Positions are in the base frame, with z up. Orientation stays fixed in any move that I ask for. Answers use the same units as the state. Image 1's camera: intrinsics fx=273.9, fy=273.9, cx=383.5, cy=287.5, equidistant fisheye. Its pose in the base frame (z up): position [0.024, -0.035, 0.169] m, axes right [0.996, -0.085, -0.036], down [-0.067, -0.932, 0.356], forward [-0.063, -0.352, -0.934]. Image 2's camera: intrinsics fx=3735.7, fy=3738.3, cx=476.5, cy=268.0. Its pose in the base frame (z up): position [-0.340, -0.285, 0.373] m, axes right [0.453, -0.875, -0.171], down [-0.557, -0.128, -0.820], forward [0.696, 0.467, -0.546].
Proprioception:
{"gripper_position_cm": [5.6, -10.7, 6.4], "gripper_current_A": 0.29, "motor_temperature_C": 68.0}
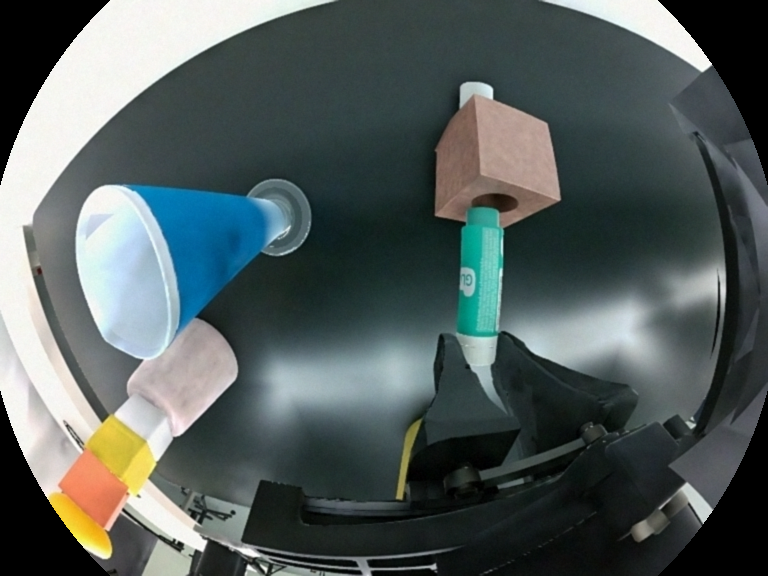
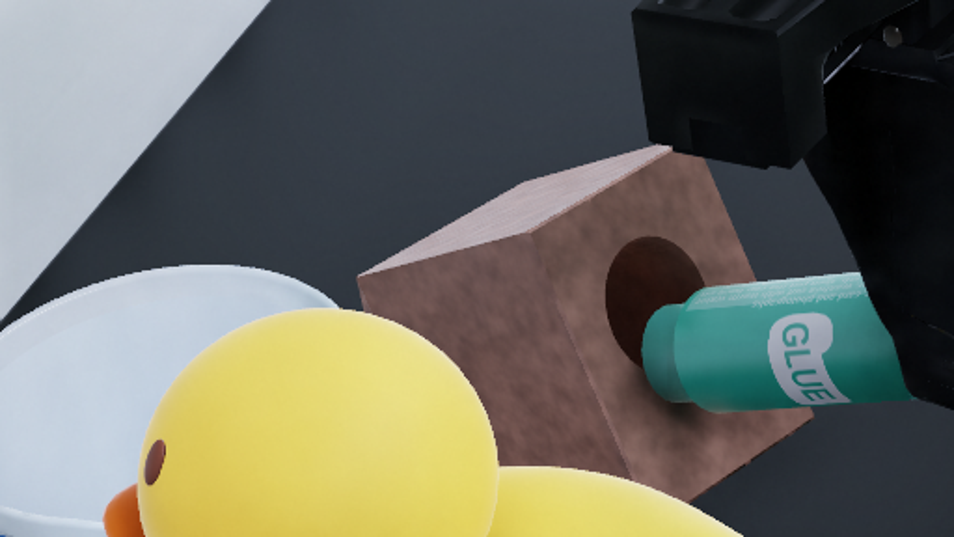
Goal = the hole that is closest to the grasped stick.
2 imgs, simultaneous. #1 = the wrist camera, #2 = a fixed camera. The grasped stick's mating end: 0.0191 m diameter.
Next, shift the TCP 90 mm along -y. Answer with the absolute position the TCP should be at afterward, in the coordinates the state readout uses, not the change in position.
[5.6, -19.7, 6.4]
